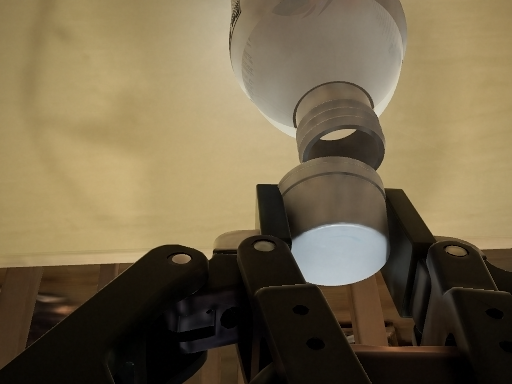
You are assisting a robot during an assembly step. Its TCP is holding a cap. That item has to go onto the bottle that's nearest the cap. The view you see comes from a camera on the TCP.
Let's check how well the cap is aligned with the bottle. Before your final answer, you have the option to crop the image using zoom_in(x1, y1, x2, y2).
zoom_in(220, 110, 420, 310)
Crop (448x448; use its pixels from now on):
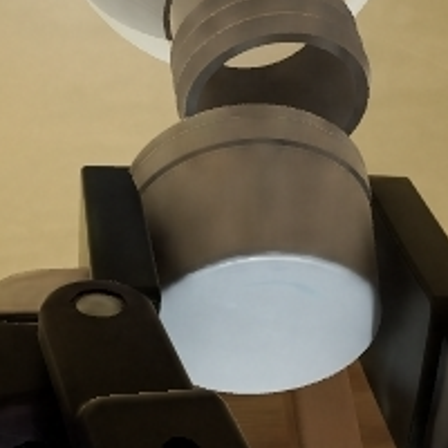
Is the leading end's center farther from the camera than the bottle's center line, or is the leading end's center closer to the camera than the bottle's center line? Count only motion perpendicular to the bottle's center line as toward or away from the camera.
farther
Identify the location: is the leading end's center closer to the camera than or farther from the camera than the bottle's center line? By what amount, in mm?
farther, 6.2 mm
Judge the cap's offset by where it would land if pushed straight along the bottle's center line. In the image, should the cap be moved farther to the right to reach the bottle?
Yes
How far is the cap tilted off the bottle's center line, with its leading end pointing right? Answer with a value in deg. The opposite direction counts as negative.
3
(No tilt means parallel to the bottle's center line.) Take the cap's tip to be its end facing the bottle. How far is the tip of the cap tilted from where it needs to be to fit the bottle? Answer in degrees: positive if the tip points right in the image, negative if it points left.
+3°
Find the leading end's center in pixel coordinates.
[243, 190]
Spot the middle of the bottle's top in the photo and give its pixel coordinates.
[276, 105]
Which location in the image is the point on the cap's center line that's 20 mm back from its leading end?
[259, 309]
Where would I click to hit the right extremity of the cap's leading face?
[366, 169]
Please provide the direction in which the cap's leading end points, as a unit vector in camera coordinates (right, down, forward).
[-0.01, -0.73, 0.68]
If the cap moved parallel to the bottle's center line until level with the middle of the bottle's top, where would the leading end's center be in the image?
[235, 148]
